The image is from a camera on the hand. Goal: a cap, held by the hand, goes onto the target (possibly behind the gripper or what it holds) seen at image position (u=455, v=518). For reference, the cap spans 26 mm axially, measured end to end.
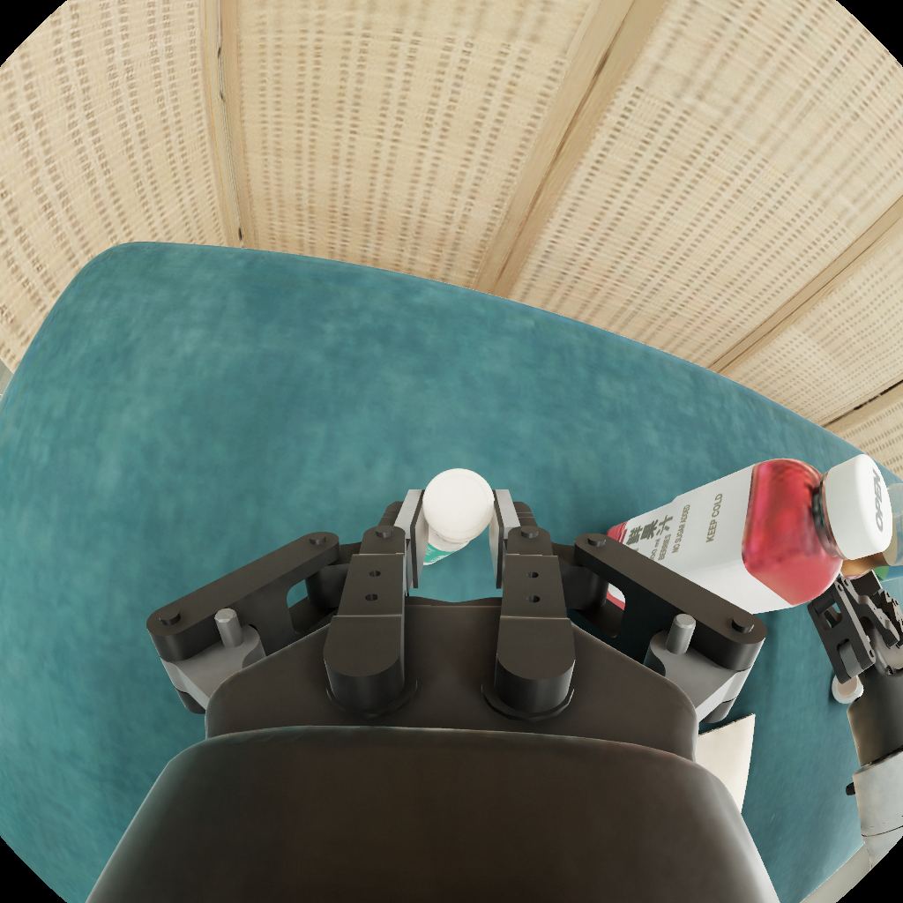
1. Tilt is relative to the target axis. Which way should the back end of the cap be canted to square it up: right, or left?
It should be canted right.
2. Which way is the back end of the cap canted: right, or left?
It's canted left.
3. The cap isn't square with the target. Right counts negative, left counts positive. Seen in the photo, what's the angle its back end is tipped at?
14°
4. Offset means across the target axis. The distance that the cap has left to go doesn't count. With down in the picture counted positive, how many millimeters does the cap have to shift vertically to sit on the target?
1.8 mm
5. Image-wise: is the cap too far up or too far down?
Too far up
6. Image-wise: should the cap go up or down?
Down
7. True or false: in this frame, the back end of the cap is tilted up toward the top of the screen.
False
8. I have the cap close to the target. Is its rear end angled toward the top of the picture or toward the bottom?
Bottom
